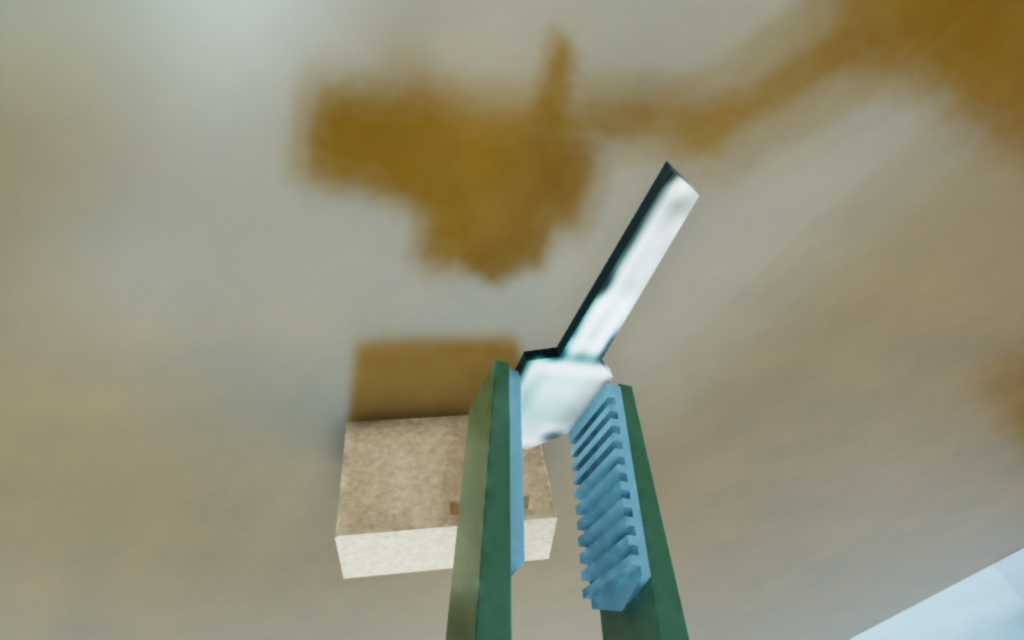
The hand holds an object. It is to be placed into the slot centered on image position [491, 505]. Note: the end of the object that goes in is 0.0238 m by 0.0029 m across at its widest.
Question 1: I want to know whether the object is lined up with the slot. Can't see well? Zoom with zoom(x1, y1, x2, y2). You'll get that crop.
zoom(260, 150, 650, 540)
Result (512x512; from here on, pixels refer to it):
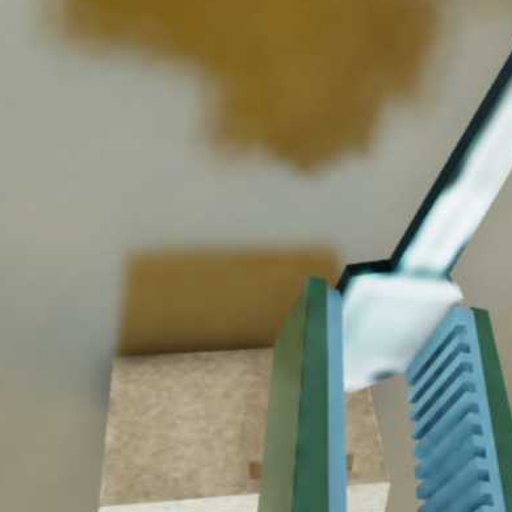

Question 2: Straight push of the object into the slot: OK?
Not yet. Tilt the object's back end 14° to the left and 4° away from the viewer, pivoting on its leading end. Turn it 3° clockwise, as seen from its back end. Move the object 6.8 mm to the left. Then slide it straight in.

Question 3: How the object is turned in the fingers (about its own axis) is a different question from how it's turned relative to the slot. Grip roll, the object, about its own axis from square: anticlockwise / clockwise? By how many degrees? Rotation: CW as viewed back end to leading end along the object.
Anticlockwise, 8°
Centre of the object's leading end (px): [342, 387]
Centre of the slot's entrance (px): [303, 466]
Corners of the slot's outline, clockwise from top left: [249, 461], [354, 453], [357, 470], [250, 479]
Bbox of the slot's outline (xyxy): [249, 453, 357, 479]
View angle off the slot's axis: 34°
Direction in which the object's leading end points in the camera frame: [-0.31, 0.68, 0.66]
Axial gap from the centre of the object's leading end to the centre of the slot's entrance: 30.6 mm
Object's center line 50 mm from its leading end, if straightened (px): [365, 203]
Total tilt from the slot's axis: 15°
